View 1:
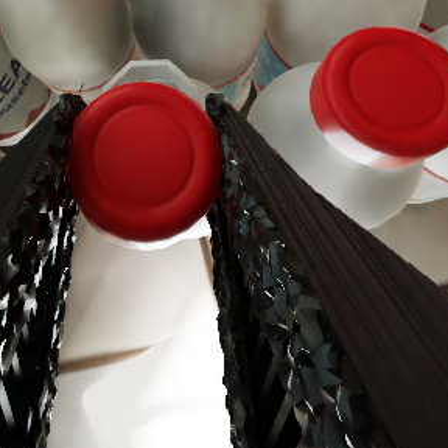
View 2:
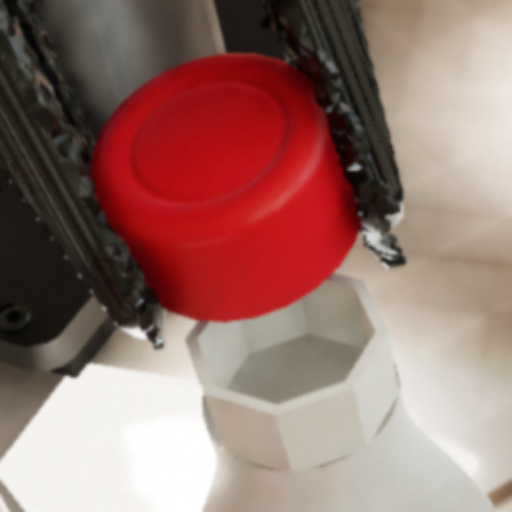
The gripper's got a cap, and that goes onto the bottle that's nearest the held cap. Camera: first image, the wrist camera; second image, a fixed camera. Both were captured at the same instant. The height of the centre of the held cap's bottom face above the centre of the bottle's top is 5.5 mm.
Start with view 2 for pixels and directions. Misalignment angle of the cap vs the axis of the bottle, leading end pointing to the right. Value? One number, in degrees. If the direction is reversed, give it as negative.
7.7

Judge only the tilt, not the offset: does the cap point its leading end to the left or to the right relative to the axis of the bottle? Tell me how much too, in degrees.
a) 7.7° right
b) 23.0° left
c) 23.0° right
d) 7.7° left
a

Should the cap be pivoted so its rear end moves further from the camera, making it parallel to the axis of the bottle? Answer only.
Yes

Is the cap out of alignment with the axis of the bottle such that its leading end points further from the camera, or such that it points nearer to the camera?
Further

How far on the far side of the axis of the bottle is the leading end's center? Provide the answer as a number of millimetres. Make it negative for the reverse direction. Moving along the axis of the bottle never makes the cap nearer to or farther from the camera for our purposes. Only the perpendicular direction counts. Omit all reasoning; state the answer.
14
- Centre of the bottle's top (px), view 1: (148, 106)
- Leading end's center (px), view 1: (143, 169)
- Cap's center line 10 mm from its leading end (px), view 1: (143, 158)
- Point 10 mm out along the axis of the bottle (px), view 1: (143, 94)
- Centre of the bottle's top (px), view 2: (286, 335)
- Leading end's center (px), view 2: (245, 223)
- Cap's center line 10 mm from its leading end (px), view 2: (218, 165)
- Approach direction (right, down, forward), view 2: [0.09, 0.61, 0.79]
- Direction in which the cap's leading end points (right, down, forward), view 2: [0.19, 0.50, 0.85]
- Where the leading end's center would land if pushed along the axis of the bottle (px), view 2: (254, 256)
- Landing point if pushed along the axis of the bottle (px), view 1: (146, 173)
